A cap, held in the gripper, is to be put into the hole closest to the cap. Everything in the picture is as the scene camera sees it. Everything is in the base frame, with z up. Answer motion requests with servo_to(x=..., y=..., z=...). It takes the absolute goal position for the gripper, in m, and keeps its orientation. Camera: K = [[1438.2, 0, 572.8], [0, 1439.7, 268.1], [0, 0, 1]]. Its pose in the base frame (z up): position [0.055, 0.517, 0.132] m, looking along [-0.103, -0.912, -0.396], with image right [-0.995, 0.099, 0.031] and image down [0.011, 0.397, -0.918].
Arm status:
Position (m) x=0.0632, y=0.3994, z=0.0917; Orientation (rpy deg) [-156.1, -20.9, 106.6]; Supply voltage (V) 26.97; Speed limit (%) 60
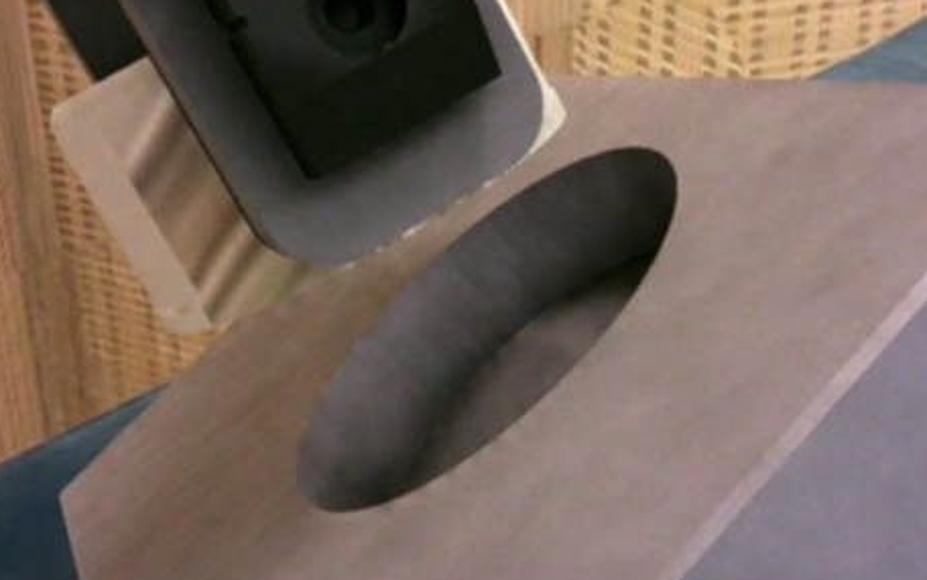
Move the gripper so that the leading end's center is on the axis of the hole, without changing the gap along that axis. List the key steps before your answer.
Now at x=0.0632, y=0.3994, z=0.0917
Move by x=-0.0017, y=0.0047, z=0.0015
x: 0.0632 - 0.0017 = 0.0615
y: 0.3994 + 0.0047 = 0.4041
z: 0.0917 + 0.0015 = 0.0932
Answer: servo_to(x=0.0615, y=0.4041, z=0.0932)
